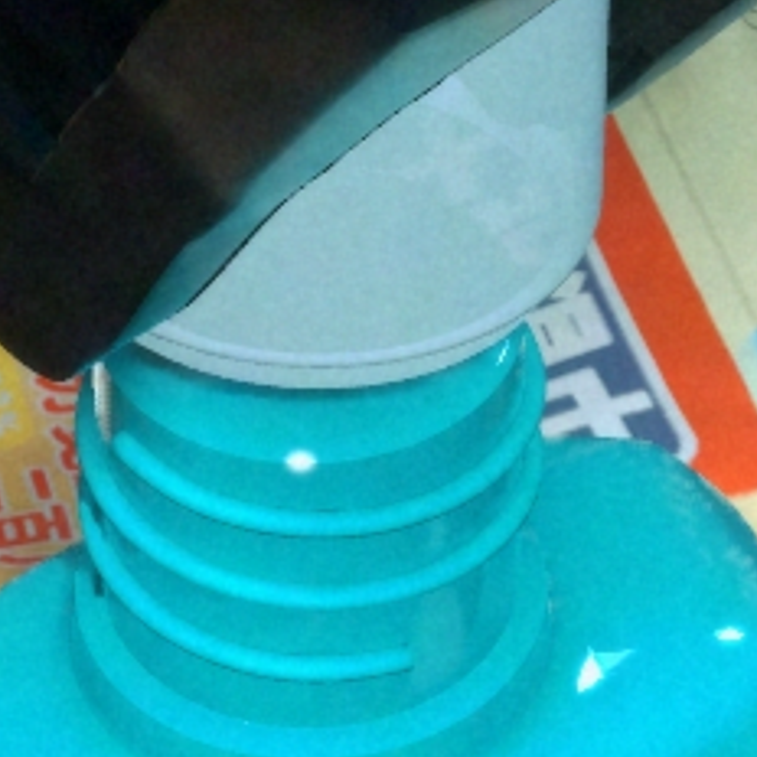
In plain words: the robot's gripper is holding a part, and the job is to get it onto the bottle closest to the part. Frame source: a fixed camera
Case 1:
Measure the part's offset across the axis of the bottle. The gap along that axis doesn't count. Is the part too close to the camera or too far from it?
Too far
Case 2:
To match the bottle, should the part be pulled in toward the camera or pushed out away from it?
Pulled in
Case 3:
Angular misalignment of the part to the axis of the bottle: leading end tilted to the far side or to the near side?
Near side
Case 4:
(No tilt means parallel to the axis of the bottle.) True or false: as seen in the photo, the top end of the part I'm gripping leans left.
False
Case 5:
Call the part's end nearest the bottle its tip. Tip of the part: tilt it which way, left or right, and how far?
2° to the right
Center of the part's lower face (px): (312, 231)
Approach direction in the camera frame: [-0.04, 0.75, 0.66]
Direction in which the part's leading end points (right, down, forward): [-0.06, 0.81, 0.58]
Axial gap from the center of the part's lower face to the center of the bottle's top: 3.0 mm
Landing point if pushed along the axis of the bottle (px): (313, 267)
